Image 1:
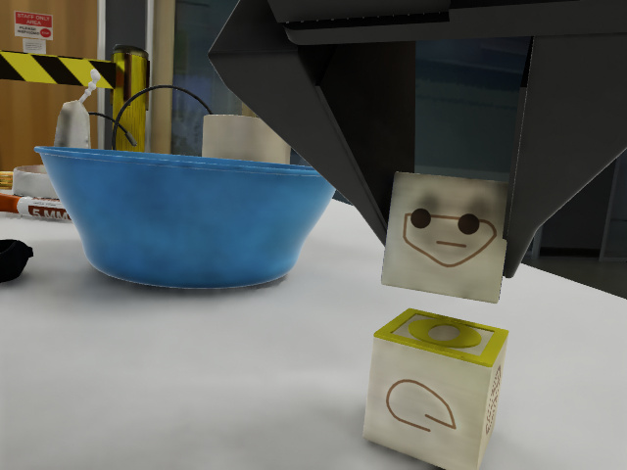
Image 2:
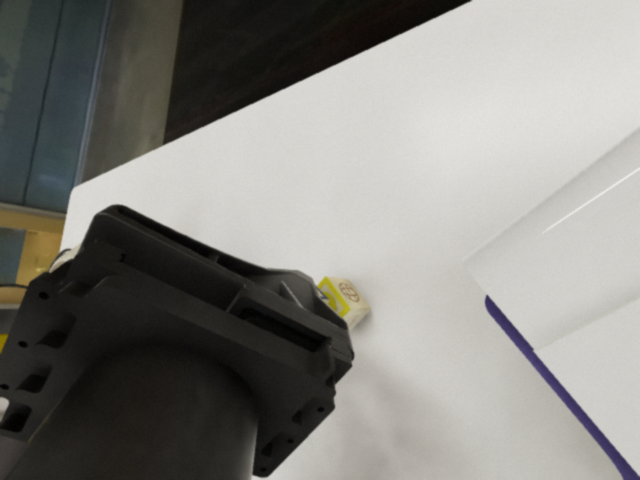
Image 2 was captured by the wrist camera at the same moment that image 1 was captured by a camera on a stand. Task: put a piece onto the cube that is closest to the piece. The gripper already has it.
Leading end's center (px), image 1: (441, 285)
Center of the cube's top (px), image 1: (444, 331)
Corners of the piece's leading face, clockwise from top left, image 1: (379, 284), (397, 270), (495, 286), (498, 304)
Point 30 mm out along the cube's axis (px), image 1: (458, 220)
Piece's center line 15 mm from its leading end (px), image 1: (448, 232)
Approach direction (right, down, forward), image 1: [-0.08, 0.98, 0.15]
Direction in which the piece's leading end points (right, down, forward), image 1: [-0.11, 0.99, 0.09]
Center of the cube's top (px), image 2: (324, 306)
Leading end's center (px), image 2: (306, 303)
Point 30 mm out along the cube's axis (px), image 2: (293, 306)
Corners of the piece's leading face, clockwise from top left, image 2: (305, 273), (330, 300), (307, 336), (284, 306)
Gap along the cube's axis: 11 mm
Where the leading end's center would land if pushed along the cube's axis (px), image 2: (316, 303)
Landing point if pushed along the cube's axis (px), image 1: (436, 323)

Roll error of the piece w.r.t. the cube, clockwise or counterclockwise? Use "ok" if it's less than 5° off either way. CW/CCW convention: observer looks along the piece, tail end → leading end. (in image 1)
Counterclockwise

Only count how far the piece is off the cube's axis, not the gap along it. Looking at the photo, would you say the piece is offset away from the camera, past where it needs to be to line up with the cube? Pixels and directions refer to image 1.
Yes

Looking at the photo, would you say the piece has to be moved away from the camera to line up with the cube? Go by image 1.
No

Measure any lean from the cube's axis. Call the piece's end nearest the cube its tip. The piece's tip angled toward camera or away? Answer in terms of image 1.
toward

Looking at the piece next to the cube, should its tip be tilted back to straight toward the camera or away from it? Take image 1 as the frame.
Its tip should be tilted back away from the camera.

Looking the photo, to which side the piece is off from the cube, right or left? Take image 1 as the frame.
Left

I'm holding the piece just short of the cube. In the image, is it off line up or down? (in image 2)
up

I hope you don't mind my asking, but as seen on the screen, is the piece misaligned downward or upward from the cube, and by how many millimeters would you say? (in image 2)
Upward, 2 mm
